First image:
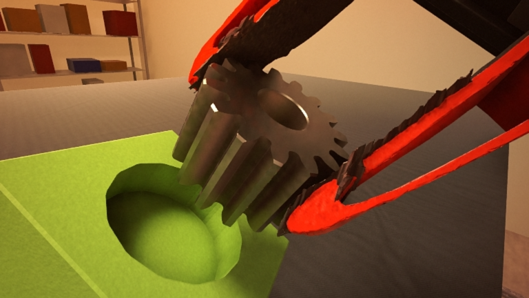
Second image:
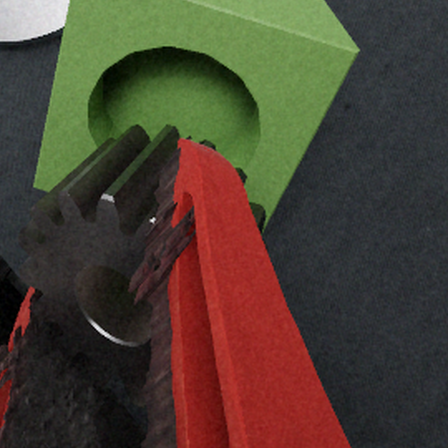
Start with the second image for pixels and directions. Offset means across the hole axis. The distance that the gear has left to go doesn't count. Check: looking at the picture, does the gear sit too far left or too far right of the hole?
Too far right
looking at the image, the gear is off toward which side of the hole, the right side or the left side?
the right side
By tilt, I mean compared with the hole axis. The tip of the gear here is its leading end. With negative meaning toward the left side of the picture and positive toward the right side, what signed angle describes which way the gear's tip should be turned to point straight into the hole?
-17.2°
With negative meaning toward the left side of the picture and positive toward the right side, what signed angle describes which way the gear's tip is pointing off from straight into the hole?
+17.2°
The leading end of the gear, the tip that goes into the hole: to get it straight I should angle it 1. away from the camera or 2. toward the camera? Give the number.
2
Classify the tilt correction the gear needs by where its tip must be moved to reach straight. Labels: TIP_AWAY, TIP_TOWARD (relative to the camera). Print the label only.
TIP_TOWARD
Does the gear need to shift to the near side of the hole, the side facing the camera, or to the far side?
near
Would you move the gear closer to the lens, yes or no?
Yes
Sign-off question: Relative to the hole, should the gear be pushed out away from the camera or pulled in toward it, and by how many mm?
In toward the camera, 5.0 mm
